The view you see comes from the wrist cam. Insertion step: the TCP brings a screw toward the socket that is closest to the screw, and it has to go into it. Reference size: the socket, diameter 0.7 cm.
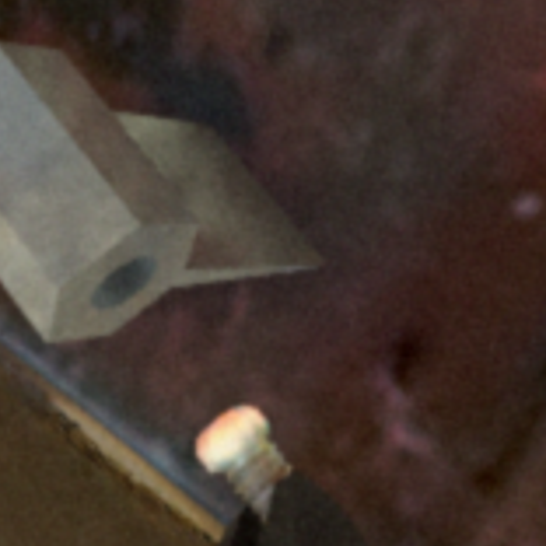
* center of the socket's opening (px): (124, 283)
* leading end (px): (218, 421)
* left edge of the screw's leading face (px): (188, 445)
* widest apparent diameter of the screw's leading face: 75 px
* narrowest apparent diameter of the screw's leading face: 13 px
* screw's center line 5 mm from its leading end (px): (254, 467)
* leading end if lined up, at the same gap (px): (232, 422)
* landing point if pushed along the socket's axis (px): (108, 279)
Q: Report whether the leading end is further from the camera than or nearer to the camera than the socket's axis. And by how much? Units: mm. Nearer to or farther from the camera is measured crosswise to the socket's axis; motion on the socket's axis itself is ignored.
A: nearer, 2.8 mm
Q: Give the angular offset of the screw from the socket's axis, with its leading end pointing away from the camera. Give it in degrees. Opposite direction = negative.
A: -7
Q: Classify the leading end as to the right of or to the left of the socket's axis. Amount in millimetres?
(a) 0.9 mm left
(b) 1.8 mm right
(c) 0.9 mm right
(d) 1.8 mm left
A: a
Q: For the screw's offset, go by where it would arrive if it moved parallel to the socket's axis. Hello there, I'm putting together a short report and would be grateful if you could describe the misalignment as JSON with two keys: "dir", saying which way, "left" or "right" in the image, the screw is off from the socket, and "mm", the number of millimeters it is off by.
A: {"dir": "left", "mm": 0.9}
